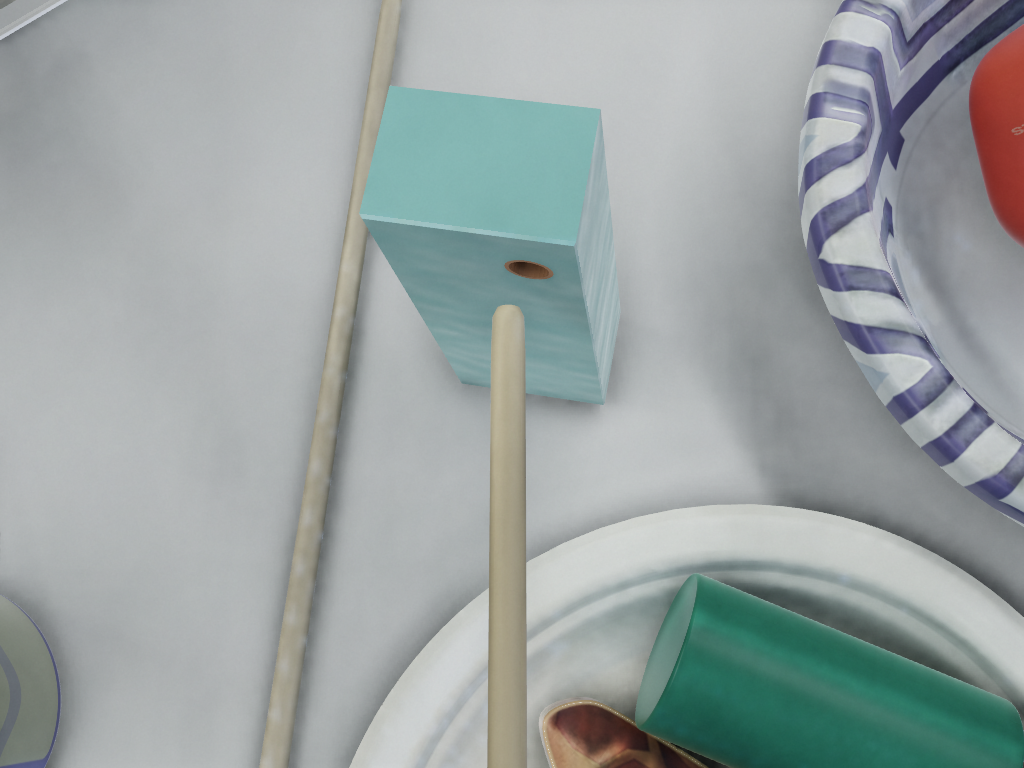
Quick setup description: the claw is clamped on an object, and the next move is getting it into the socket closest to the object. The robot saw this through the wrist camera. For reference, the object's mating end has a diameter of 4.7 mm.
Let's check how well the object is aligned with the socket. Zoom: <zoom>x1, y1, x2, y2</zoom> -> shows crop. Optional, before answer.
<zoom>330, 230, 660, 560</zoom>
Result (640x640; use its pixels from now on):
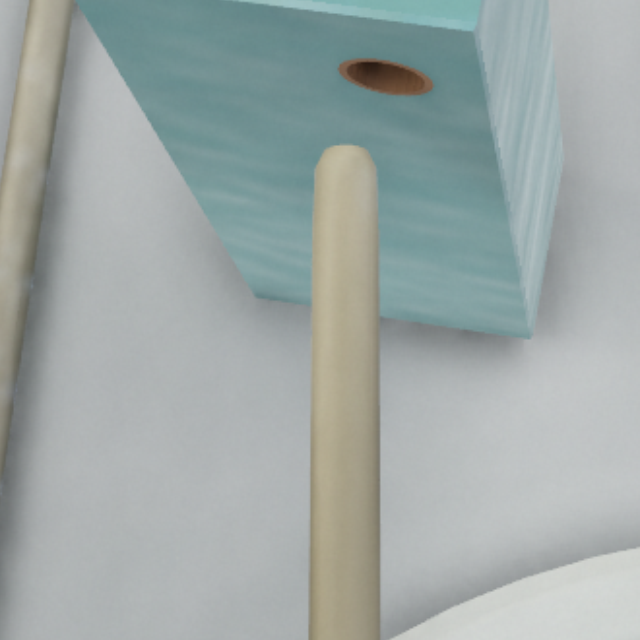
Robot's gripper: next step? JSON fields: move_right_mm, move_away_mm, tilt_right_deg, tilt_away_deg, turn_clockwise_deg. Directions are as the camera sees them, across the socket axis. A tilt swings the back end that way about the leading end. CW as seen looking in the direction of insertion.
{"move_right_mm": 1.8, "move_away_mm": 2.7, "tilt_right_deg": -10, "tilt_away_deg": 5, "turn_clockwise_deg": 0}
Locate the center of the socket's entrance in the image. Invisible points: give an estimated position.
[385, 77]
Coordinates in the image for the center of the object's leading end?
[345, 153]
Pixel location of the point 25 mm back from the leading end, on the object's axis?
[344, 491]
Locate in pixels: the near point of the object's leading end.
[347, 141]
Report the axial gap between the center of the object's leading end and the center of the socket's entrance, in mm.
7.3 mm
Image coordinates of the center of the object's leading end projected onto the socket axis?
[367, 169]
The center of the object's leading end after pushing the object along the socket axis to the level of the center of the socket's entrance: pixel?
[364, 60]
